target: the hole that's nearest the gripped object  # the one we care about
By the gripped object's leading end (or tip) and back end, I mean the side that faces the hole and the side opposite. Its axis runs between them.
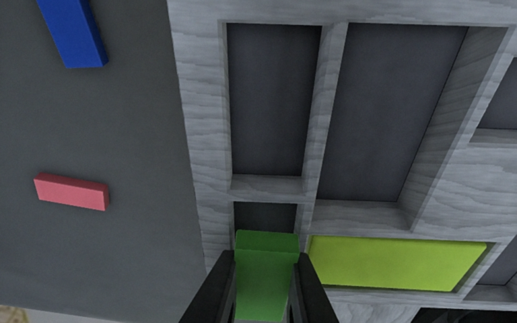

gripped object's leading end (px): [261, 270]
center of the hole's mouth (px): [263, 251]
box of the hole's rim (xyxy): [229, 202, 303, 288]
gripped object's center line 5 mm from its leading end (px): [261, 283]
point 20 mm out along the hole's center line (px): [262, 309]
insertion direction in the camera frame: [0.03, -0.61, 0.79]
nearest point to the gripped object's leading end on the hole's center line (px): [263, 258]
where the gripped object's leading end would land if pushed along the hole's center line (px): [262, 263]
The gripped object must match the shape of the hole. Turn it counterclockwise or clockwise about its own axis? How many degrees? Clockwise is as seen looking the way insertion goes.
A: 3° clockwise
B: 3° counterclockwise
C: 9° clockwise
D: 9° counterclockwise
B
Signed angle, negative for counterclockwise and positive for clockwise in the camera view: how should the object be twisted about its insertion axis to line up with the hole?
-3°
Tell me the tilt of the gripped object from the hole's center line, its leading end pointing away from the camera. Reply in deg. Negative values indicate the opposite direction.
0
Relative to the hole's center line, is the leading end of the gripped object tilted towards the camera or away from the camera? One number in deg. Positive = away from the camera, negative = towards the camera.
0
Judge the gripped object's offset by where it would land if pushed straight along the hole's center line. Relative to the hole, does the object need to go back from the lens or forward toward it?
Forward toward the lens, 7.1 mm.
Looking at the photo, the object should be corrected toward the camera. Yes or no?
Yes
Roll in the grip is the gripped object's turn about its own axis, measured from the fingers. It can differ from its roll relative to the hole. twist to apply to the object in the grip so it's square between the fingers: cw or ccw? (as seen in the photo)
ccw
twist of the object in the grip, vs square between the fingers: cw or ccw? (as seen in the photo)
cw
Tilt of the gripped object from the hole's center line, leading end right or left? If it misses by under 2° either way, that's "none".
none
